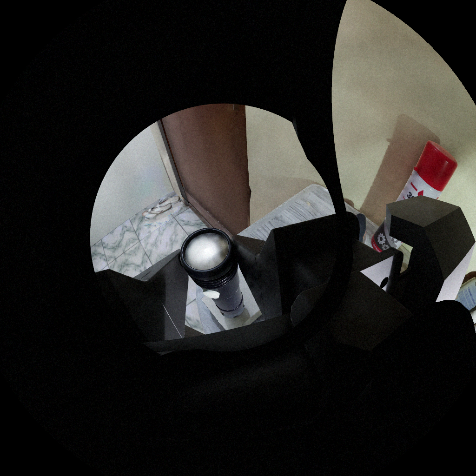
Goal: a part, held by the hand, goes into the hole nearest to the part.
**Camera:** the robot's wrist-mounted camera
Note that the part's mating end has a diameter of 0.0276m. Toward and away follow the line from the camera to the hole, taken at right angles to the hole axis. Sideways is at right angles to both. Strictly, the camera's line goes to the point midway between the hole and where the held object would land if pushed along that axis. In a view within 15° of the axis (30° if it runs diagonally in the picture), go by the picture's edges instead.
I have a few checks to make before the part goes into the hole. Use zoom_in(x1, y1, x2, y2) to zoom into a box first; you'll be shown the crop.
zoom_in(190, 220, 300, 330)
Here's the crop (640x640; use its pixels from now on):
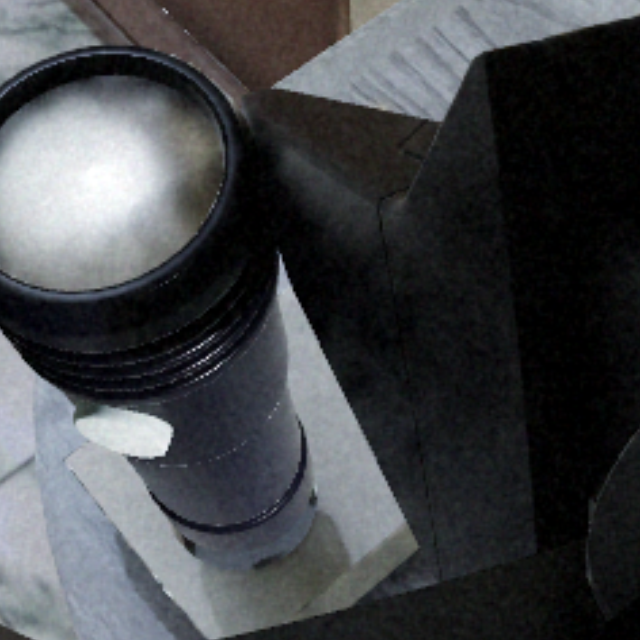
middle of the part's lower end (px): x=235, y=478
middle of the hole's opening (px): x=240, y=497
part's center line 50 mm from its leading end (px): x=186, y=378
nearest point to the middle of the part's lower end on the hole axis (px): x=227, y=468
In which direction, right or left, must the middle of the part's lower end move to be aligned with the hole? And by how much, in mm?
left, 1 mm
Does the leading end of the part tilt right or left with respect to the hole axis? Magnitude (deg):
right, 1 degree
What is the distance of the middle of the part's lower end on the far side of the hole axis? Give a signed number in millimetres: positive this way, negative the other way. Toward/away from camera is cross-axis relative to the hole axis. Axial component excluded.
-2
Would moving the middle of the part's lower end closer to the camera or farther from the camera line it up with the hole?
farther
